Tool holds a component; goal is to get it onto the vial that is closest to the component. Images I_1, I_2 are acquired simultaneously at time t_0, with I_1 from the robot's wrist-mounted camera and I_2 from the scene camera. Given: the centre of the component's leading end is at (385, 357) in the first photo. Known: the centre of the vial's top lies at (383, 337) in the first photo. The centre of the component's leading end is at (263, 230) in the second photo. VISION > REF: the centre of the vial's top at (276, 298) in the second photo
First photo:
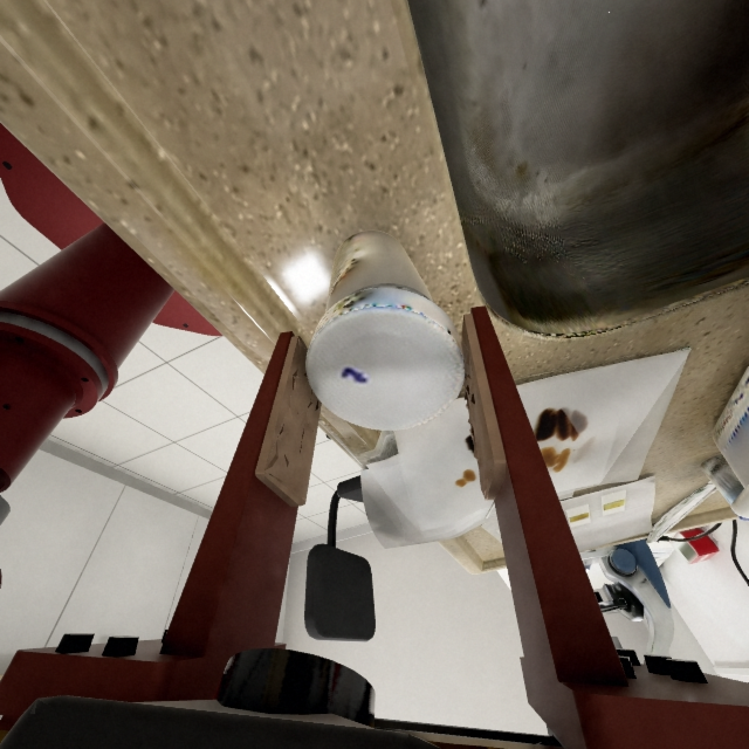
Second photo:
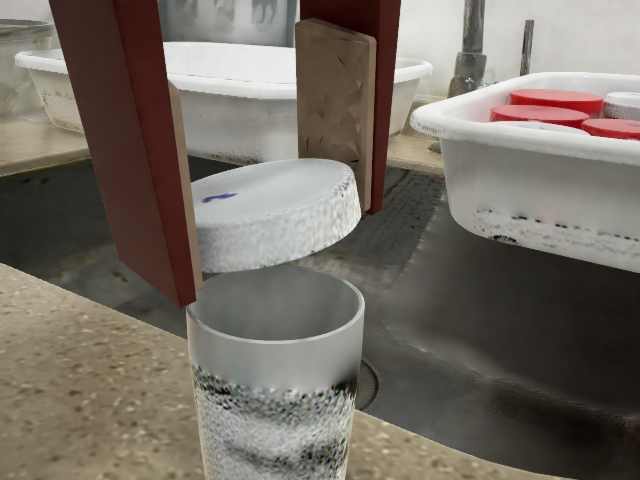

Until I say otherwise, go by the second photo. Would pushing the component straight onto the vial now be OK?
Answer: No. Tilt the component's back end 11.5° right, pivoting on its leading end. Shift the component 2.8 mm right and 3.1 mm closer to the camera. Then guide it straight on.
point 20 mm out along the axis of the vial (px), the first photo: (391, 379)
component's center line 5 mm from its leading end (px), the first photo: (384, 367)
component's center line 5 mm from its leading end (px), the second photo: (258, 208)
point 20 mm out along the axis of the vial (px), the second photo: (276, 211)
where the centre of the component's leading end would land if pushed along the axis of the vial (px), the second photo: (263, 292)
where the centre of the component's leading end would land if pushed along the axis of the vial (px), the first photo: (380, 327)
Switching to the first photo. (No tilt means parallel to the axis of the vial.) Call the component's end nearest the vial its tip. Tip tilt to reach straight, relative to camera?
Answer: 7.2° toward the camera.
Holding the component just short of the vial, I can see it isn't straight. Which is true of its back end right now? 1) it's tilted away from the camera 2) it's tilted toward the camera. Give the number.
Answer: 2
